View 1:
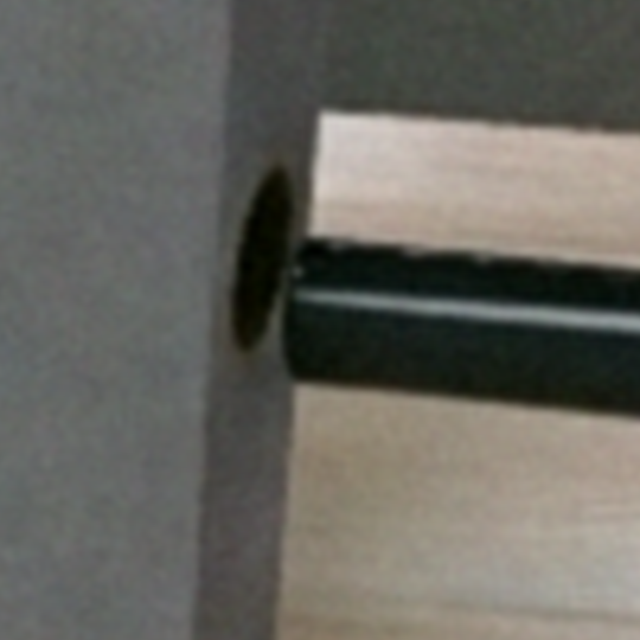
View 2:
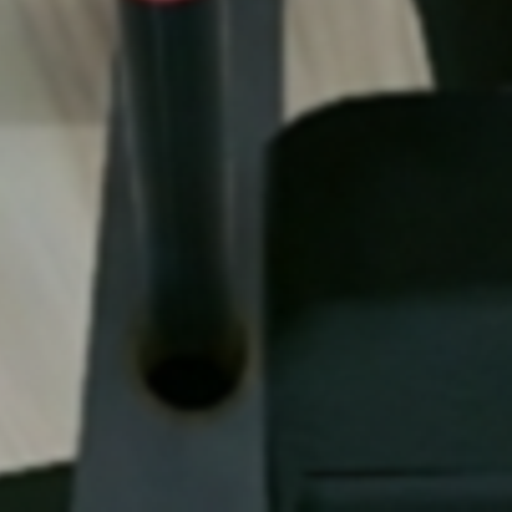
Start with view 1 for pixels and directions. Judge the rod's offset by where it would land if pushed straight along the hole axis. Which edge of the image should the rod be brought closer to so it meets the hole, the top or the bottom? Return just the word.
top
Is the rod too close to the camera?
No.
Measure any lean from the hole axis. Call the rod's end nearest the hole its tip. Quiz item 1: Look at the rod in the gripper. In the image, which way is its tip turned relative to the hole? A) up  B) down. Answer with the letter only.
B
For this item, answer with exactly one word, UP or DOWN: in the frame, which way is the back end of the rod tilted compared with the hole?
UP
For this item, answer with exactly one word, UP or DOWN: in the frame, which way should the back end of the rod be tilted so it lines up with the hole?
DOWN
